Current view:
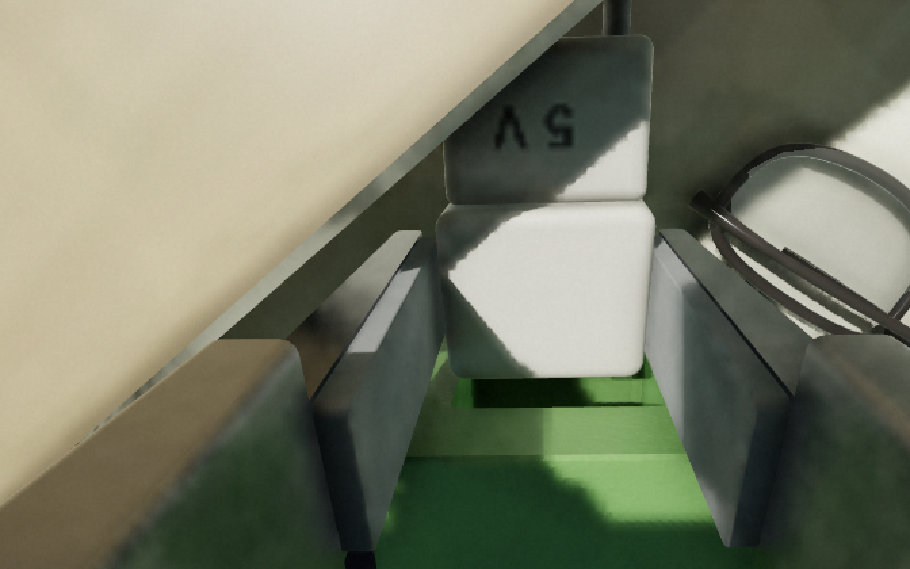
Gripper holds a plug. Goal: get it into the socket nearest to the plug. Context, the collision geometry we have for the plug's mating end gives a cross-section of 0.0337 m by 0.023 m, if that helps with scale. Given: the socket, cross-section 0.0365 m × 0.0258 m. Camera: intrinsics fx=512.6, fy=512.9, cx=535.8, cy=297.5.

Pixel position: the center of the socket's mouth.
(558, 372)
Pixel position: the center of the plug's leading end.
(546, 348)
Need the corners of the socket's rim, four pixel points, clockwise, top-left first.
(470, 346), (643, 344), (674, 406), (448, 408)
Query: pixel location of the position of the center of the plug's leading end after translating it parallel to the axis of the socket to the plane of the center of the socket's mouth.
(546, 365)
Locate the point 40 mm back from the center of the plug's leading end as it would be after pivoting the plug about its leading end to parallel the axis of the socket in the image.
(543, 126)
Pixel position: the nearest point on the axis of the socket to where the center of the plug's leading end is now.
(558, 355)
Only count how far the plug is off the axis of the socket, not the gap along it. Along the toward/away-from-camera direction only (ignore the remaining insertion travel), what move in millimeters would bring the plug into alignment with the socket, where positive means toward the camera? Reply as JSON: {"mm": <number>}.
{"mm": 3}
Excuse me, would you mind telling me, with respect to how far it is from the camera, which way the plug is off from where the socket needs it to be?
Too far from the camera
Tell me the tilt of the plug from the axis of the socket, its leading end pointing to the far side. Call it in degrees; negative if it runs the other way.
6.5
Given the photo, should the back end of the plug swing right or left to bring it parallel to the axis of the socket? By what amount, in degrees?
right, 0.5 deg
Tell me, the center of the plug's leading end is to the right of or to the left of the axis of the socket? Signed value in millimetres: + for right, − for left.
-2
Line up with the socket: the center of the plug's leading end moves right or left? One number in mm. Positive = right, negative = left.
2
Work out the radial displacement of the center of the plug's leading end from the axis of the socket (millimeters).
4 mm
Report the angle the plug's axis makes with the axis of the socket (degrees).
6.6 deg
